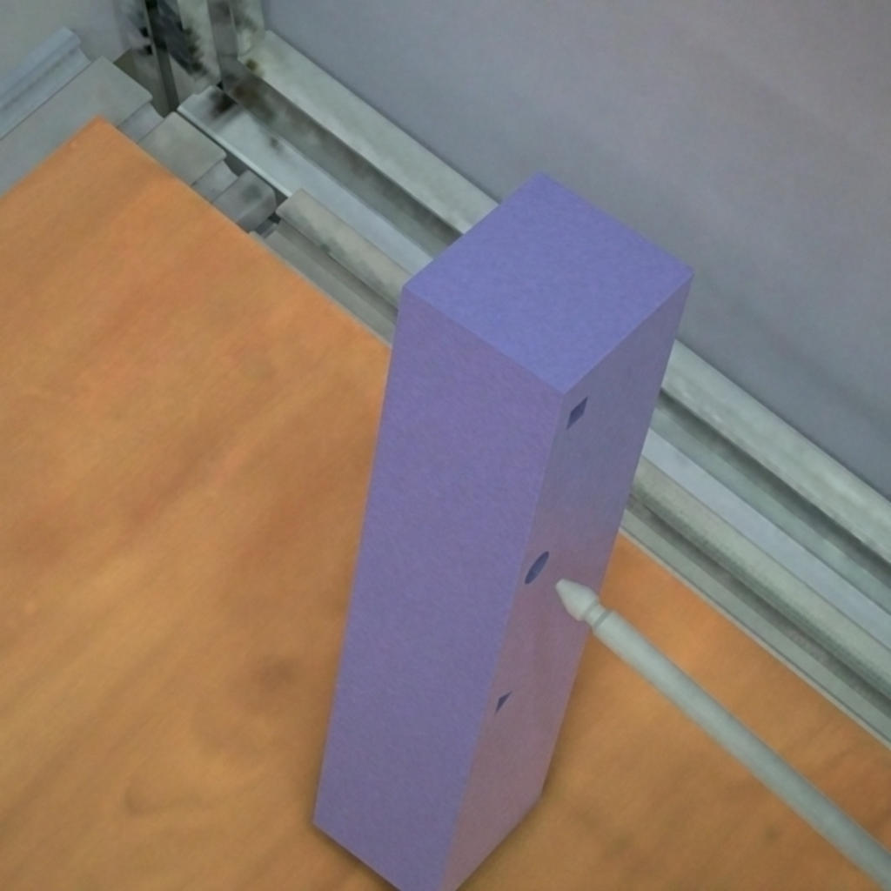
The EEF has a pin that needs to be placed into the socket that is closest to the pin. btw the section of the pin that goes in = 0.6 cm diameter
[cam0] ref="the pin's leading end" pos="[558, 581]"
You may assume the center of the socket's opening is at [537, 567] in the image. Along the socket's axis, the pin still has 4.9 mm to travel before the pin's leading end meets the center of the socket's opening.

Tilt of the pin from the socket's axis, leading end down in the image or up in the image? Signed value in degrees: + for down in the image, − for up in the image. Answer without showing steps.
-6

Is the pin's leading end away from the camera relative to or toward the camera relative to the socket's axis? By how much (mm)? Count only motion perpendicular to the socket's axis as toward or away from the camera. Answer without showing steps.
0 mm

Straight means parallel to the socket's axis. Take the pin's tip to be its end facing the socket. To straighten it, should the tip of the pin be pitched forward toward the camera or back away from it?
The tip should be pitched back away from the camera.

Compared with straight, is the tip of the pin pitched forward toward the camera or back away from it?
The tip is pitched forward toward the camera.
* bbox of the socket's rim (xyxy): [524, 551, 549, 584]
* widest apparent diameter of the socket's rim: 39 px
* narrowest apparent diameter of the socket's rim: 10 px
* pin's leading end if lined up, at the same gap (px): [557, 582]
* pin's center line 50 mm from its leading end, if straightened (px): [774, 733]
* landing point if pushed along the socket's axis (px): [537, 567]
